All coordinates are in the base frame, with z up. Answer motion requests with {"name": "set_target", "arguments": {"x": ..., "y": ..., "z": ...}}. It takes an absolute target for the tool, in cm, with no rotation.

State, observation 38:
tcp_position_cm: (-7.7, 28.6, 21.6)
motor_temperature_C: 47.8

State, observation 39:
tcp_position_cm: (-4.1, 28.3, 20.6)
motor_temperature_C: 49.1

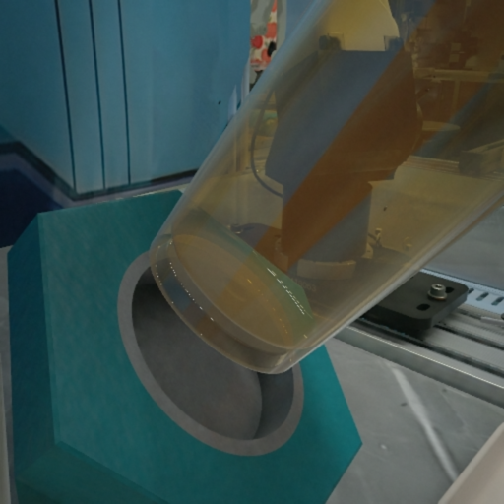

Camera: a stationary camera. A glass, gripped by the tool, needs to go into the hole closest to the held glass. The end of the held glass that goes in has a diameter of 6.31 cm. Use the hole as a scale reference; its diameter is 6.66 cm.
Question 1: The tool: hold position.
{"name": "set_target", "arguments": {"x": -4.1, "y": 28.3, "z": 20.6}}
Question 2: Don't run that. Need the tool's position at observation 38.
(-7.7, 28.6, 21.6)
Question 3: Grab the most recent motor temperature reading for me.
49.1 C
